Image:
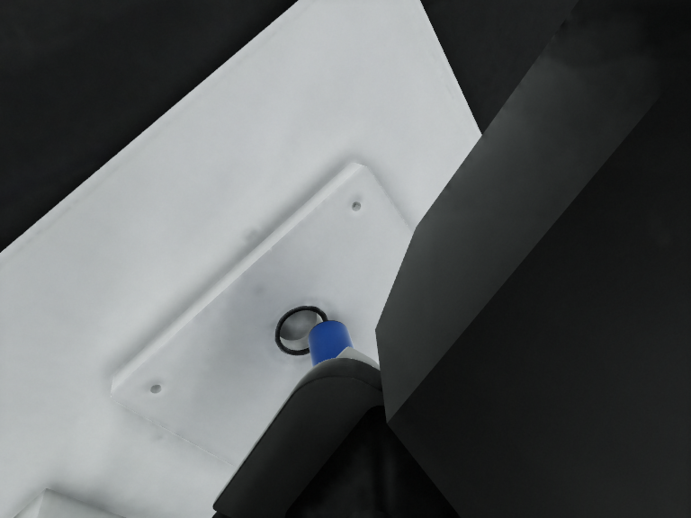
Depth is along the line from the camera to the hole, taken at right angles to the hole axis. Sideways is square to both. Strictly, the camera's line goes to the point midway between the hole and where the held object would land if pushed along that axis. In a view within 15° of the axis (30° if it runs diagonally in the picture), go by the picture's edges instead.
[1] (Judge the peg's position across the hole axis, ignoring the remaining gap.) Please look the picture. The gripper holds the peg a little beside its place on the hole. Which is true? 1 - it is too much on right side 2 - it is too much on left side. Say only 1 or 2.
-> 1
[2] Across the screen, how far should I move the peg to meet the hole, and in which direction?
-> 6.8 mm to the left
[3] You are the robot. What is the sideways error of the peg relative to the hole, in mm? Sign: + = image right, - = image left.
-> +6.8 mm
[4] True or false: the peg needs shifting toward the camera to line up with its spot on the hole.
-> True
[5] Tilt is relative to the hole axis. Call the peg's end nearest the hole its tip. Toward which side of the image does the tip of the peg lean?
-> Right
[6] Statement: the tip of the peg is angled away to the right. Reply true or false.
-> true
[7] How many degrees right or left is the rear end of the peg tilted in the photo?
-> 13° left.
